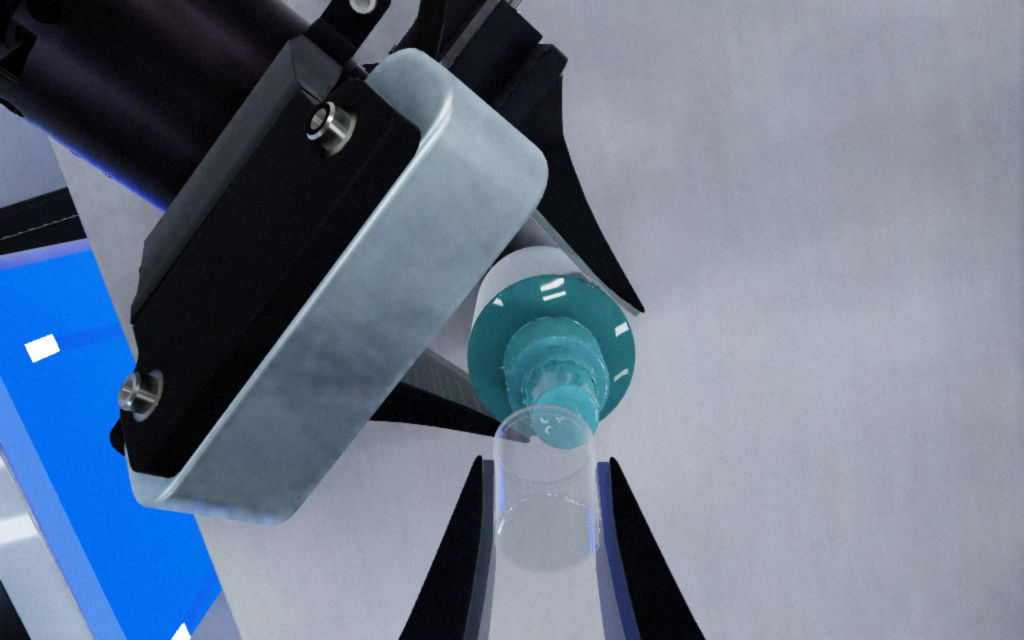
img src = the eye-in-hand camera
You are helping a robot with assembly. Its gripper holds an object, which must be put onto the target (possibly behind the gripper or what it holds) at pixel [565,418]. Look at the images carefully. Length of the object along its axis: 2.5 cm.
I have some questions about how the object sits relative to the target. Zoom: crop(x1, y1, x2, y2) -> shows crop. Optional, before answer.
crop(430, 340, 650, 560)
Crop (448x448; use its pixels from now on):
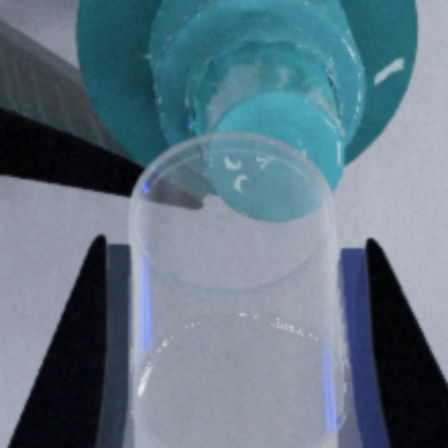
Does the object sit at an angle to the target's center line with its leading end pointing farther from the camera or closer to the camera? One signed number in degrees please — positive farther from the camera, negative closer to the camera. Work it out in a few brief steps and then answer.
If it were straight, the object would be seen about 23° from end-on
It's seen about 39° from end-on
Its tail end leans 39 - 23 = 16° farther from the camera, so its leading end points closer to the camera
Final answer: -16
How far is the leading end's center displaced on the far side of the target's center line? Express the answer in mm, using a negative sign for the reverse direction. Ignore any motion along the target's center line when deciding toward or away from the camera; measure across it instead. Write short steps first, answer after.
Leading end at (231, 215), target at (276, 159)
Gap along the axis ≈ 6.3 mm
Pushed straight on, it lands at (228, 191)
Its miss has a component of 24.6 px farther from the camera
Scale that way ≈ 9.04 px/mm
Offset = 24.6 / 9.04 = 2.7 mm
Final answer: 2.7
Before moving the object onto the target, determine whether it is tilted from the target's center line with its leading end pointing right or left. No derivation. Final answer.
Right
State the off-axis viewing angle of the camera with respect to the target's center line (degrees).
21
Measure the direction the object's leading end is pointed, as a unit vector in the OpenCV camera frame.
[0.01, -0.48, 0.88]
